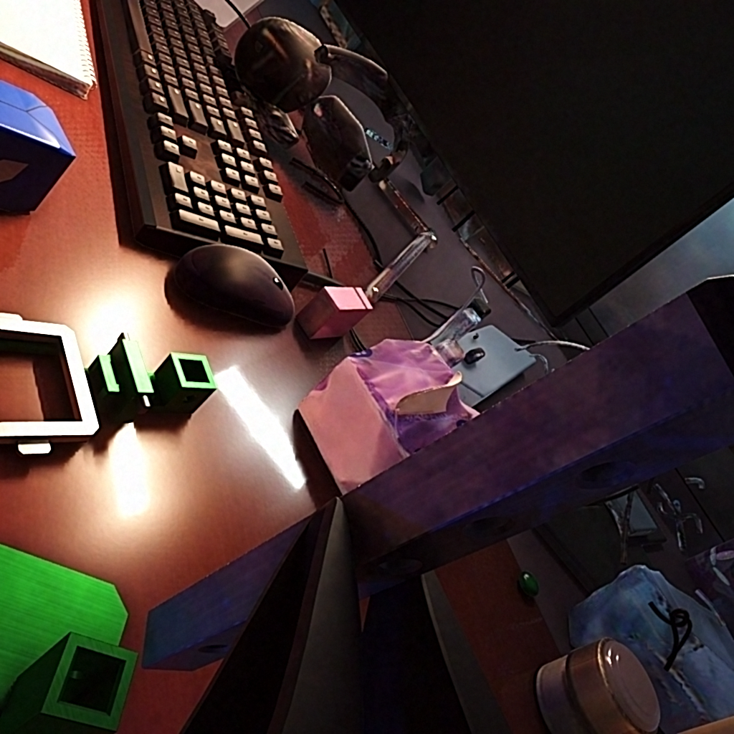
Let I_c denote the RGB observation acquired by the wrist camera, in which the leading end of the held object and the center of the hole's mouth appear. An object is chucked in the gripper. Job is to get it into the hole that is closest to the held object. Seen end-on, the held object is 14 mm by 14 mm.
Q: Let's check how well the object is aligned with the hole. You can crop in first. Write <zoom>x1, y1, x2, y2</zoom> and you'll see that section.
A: <zoom>0, 364, 370, 734</zoom>
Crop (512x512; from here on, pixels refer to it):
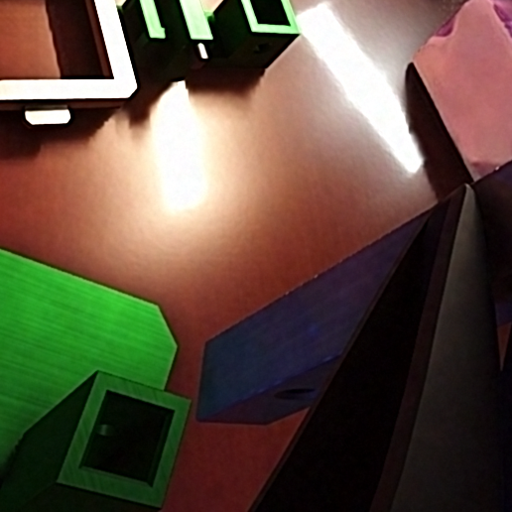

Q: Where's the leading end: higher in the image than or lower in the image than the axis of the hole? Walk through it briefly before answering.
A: Leading end at (229, 386), hole at (129, 438)
Gap along the axis ≈ 49.3 mm
Pushed straight in, it lands at (118, 463)
Its miss has a component of 27.5 px toward the bottom of the picture
Scale that way ≈ 5.03 px/mm
Offset = 27.5 / 5.03 = 5.5 mm
=> Lower

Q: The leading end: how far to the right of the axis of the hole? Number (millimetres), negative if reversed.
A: -0.3

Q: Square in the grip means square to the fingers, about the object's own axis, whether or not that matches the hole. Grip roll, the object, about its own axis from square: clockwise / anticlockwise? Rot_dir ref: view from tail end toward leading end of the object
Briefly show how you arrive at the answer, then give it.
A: Across its leading end, its midline runs from (225, 424) to (233, 350)
Square in the fingers, that would run from (218, 422) to (239, 352)
So it's rolled about 12° anticlockwise
=> Anticlockwise

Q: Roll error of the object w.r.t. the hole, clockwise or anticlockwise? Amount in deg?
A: 12° anticlockwise

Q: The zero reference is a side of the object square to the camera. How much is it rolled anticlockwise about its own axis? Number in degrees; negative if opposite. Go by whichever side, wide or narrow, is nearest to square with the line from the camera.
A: -28

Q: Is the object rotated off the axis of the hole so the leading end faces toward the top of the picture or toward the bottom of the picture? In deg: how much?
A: 7° up

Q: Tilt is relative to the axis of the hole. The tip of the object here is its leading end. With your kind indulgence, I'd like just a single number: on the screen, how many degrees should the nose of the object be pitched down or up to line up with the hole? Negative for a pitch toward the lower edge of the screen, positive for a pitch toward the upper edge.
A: -7°
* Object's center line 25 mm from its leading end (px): (295, 353)
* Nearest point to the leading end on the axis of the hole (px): (238, 359)
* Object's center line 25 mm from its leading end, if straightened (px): (299, 337)
